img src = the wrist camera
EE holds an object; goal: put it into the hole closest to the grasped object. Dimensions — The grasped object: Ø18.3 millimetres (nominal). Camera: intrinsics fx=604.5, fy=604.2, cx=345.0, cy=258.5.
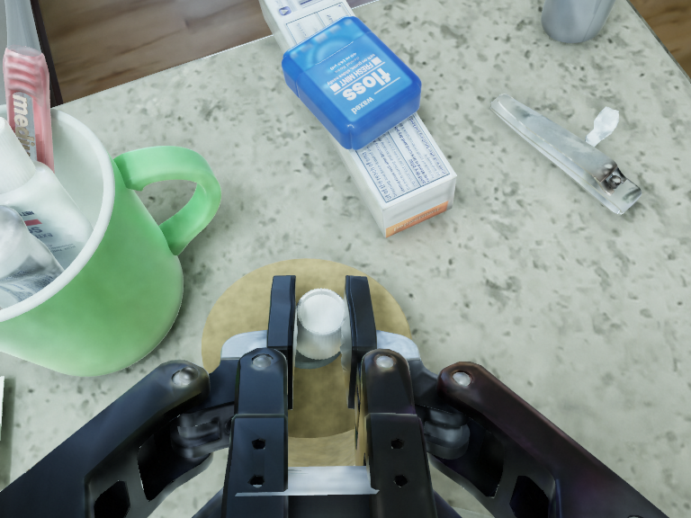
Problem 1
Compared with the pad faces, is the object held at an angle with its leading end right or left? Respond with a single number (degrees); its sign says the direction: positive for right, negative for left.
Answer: 0
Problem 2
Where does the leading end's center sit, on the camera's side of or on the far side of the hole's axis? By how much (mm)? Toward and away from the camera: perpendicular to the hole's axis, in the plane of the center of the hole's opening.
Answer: camera's side, 0.4 mm
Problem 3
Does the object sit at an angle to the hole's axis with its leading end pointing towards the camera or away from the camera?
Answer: away
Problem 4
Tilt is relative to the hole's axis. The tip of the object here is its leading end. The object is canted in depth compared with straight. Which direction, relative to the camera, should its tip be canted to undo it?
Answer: Toward the camera
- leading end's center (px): [318, 333]
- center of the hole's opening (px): [308, 337]
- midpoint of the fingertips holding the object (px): [320, 301]
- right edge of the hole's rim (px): [338, 338]
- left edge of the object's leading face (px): [290, 331]
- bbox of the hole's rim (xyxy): [278, 312, 338, 362]
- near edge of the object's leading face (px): [317, 360]
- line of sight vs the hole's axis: 33°
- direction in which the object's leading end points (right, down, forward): [-0.08, 0.45, 0.89]
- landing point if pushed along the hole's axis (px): [318, 338]
